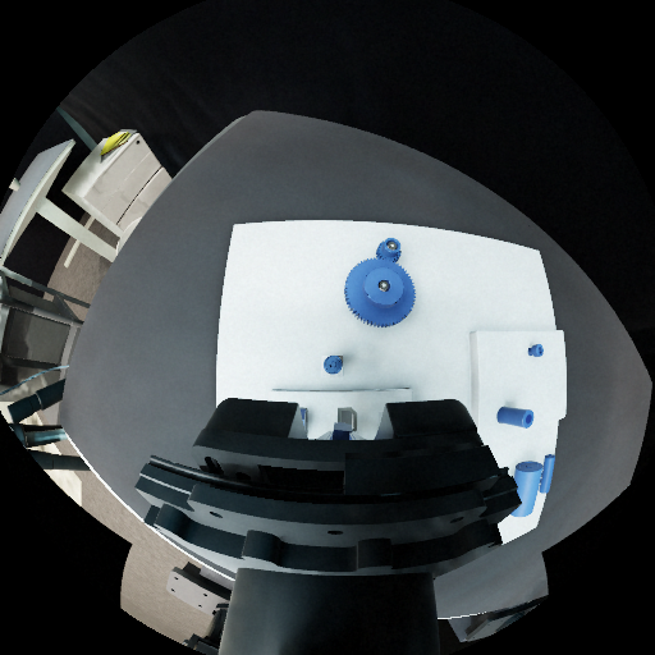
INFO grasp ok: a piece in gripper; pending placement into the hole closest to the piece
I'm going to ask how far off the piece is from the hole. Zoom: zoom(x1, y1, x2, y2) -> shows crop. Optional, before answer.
zoom(290, 360, 420, 490)
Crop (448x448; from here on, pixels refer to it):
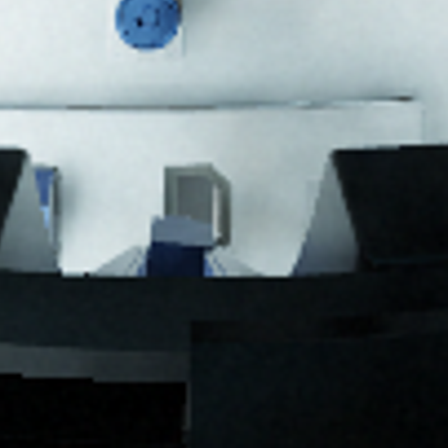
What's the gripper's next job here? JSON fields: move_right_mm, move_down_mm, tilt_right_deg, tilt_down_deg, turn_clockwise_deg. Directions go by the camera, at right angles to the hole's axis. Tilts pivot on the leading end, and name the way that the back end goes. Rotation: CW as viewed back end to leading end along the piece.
{"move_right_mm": 5.6, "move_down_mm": -6.0, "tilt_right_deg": 4, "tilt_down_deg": -4, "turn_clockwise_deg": 0}
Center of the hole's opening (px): x=197, y=214
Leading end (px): x=176, y=252
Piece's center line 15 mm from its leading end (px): x=175, y=274
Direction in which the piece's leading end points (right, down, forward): [0.06, 0.12, 0.99]
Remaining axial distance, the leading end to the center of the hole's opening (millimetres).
Hard to tell when looking along the axis: roughly 8 to 28 mm. A side view would help.
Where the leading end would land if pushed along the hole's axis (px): x=172, y=239
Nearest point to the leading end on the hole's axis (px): x=202, y=225
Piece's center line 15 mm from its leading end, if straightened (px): x=181, y=270
